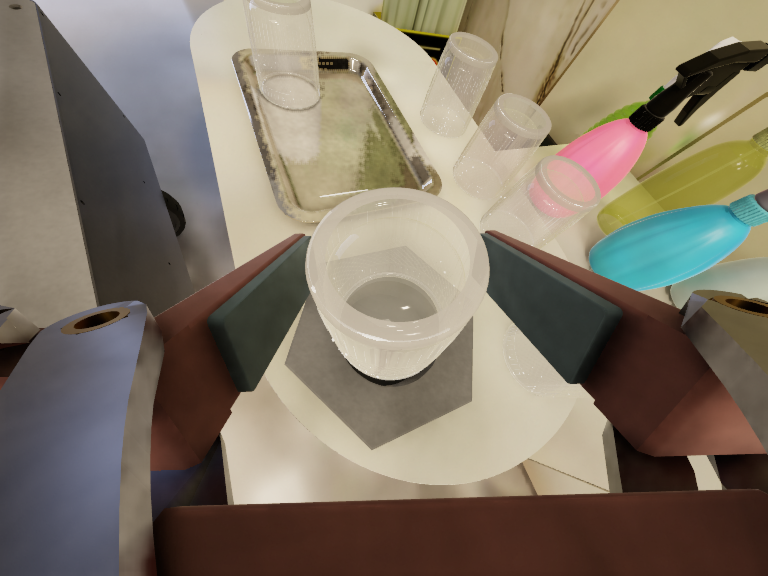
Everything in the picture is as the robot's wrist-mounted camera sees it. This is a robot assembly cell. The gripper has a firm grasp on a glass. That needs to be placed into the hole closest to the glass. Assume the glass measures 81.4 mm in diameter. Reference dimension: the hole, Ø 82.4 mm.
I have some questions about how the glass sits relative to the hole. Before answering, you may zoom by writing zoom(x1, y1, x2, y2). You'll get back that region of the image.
zoom(270, 230, 500, 460)
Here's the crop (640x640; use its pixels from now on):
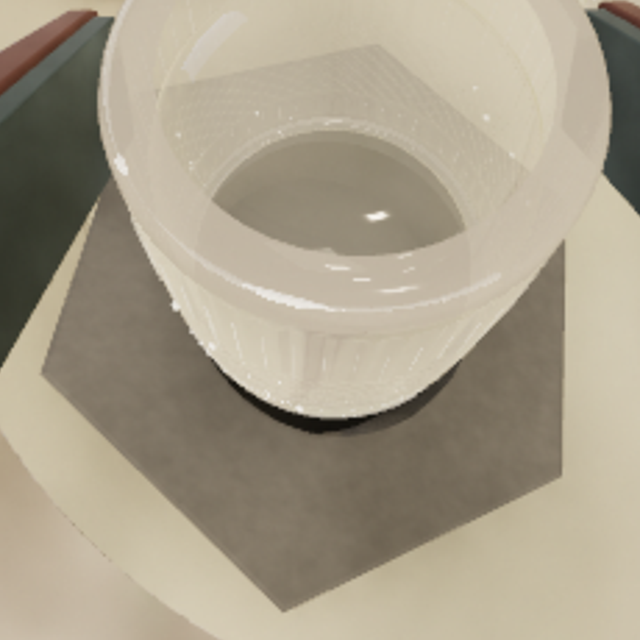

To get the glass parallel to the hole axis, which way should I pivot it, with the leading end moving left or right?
left

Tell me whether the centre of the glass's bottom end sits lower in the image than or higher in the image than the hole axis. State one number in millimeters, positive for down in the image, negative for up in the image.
-3.6

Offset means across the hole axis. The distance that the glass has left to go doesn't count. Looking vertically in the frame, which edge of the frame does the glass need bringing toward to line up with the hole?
The bottom edge

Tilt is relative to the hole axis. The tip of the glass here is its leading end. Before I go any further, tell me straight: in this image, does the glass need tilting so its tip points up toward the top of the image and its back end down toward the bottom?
Yes

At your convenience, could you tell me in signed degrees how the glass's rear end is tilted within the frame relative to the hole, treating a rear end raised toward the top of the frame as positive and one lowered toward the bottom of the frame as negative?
+2°
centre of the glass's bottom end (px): [332, 254]
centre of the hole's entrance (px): [339, 275]
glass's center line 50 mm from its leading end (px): [340, 183]
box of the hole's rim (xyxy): [189, 141, 477, 434]
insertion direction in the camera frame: [-0.20, 0.37, 0.91]
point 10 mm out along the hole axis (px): [348, 268]
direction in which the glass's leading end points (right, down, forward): [-0.01, 0.41, 0.91]
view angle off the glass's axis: 16°

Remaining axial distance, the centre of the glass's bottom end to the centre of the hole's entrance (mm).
Can't tell exactly from this far: about 0 to 15 mm. A closer look would help.
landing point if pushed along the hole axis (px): [325, 262]
